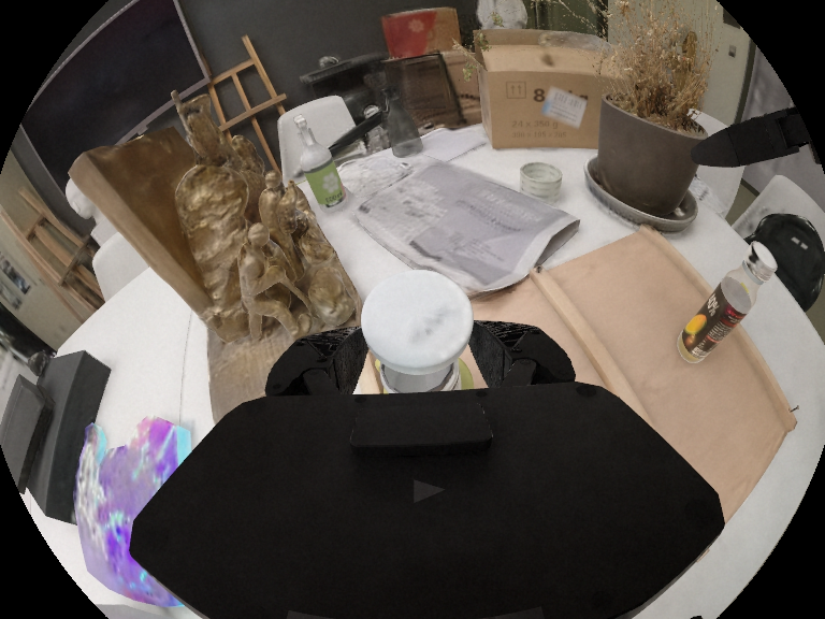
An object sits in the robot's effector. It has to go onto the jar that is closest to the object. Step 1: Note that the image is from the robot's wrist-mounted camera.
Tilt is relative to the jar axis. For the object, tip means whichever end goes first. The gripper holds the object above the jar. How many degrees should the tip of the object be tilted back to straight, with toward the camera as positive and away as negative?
+7°
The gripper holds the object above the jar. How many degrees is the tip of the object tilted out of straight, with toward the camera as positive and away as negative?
-7°
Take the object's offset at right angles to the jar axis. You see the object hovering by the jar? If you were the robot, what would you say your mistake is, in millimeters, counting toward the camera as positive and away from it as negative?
+5 mm
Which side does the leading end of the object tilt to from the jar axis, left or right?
left
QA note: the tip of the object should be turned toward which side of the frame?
Right
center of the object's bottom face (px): (417, 323)
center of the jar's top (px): (416, 360)
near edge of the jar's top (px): (427, 393)
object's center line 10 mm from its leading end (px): (417, 314)
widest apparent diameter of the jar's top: 76 px
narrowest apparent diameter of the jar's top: 66 px
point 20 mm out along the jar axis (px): (410, 346)
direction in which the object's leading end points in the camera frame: [0.04, 0.51, 0.86]
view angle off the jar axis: 28 degrees
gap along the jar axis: 50 mm
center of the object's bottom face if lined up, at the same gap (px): (400, 321)
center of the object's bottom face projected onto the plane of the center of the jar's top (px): (430, 362)
